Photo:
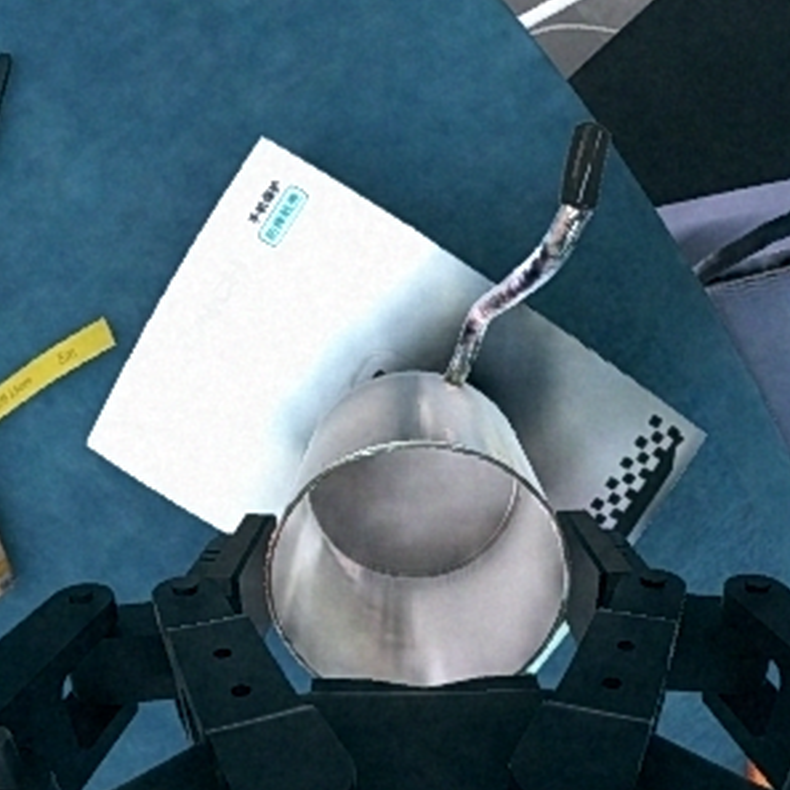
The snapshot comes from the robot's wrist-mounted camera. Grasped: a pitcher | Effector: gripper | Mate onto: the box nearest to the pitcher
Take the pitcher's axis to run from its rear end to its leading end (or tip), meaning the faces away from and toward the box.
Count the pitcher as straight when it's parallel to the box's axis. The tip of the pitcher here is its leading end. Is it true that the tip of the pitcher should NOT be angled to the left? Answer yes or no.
no
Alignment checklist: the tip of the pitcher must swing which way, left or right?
left
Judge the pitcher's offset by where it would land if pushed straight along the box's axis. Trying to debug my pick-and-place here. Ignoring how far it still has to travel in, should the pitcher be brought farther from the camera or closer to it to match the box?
Closer
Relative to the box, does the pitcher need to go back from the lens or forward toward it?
Forward toward the lens, 10.9 mm.
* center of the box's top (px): (405, 444)
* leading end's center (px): (413, 478)
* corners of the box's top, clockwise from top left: (260, 132), (709, 434), (524, 689), (84, 445)
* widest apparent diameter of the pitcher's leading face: 215 px
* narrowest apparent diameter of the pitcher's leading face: 204 px
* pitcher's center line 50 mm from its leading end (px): (416, 537)
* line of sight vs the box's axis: 15 degrees
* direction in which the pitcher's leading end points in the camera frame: [-0.01, -0.15, 0.99]
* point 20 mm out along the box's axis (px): (410, 461)
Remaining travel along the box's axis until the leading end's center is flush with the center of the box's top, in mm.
Unclear from this far: about 0 to 12 mm. A closer look would help.
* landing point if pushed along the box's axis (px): (412, 475)
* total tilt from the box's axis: 4 degrees
